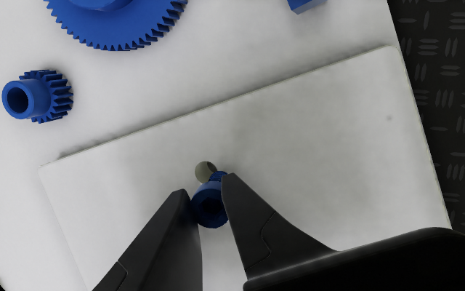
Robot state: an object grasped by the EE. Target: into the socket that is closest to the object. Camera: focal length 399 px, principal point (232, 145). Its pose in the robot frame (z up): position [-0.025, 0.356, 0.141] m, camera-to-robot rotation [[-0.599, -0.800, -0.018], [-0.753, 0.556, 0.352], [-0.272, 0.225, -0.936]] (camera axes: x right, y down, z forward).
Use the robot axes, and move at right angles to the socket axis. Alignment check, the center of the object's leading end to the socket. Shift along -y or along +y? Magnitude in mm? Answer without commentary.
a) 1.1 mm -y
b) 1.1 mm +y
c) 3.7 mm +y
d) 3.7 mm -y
c
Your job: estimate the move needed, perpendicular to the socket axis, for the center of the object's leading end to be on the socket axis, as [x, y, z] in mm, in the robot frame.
[5.5, 3.7, 0.0]
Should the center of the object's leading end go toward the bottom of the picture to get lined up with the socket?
No
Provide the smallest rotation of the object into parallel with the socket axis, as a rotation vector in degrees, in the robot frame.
[-10, 6, 0]
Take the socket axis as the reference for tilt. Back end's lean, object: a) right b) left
a
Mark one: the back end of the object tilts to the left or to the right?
right
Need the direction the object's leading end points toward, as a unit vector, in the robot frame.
[0.11, 0.17, -0.98]
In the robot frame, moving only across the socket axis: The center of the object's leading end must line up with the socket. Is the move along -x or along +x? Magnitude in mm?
+x, 5.5 mm
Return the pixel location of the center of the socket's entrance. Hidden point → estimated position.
(206, 172)
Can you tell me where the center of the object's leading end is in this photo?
(220, 181)
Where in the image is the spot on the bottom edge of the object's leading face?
(220, 191)
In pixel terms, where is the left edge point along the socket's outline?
(194, 171)
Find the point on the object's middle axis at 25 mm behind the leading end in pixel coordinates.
(212, 205)
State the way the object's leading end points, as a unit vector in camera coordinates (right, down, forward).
[0.07, -0.21, 0.97]
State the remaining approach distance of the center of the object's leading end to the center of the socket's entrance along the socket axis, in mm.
2.1 mm
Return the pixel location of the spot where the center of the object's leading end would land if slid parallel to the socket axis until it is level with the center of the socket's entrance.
(222, 179)
